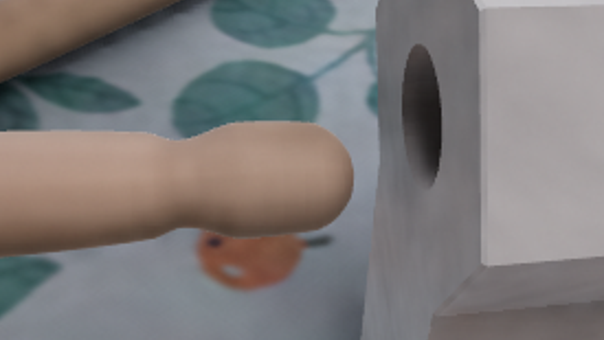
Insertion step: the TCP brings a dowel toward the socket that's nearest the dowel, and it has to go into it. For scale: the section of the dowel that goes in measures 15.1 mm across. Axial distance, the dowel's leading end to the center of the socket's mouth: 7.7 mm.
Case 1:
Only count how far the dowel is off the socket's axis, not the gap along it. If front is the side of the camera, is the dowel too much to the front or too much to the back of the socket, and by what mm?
Too much to the back, 6.9 mm.
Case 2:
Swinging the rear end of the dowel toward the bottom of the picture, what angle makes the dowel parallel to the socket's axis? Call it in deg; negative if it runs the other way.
0
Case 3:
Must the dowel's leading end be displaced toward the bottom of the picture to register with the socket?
No
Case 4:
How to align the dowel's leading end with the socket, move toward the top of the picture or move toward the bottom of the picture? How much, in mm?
Up, 6.9 mm
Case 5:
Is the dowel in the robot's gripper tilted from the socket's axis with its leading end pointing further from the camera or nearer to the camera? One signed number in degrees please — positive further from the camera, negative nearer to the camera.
2
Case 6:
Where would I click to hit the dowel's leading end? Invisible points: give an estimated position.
(354, 174)
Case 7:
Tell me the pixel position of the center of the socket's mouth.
(420, 117)
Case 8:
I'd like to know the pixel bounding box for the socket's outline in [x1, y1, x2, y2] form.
[401, 43, 442, 191]
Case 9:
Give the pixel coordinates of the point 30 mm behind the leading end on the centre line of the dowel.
(122, 187)
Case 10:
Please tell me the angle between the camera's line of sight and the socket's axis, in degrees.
75°
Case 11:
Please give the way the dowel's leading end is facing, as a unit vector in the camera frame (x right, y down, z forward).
[0.96, -0.06, 0.27]
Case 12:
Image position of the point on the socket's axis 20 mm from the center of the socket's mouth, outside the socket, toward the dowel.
(265, 125)
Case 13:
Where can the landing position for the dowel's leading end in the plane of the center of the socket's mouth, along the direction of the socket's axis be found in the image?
(409, 170)
